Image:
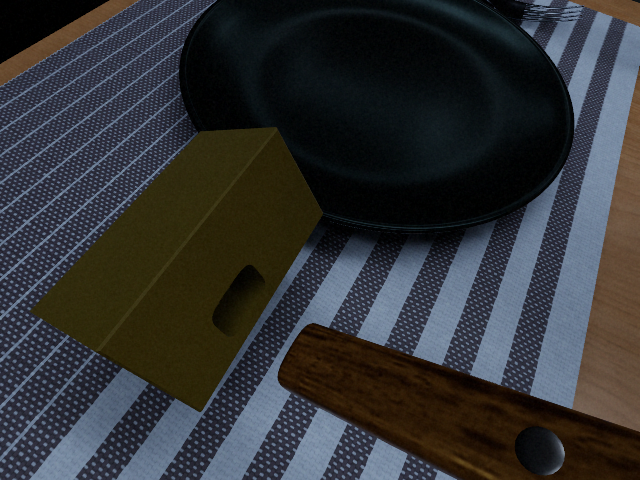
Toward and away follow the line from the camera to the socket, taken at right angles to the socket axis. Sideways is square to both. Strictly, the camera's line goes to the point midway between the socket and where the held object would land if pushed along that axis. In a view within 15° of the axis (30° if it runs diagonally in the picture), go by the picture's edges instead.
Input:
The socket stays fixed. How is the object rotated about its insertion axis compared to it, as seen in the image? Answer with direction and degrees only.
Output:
counterclockwise 2 degrees

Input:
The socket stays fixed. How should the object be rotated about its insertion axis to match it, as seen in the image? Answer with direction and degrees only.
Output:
clockwise 2 degrees

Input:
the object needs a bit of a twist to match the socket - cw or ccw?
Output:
cw

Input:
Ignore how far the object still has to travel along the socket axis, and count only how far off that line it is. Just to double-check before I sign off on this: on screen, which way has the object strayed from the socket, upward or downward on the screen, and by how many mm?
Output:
Downward, 8.5 mm

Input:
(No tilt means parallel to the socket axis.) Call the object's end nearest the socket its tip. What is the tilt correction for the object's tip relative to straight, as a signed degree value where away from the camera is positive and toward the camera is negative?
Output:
-14°

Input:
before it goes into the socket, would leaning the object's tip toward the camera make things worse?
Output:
no
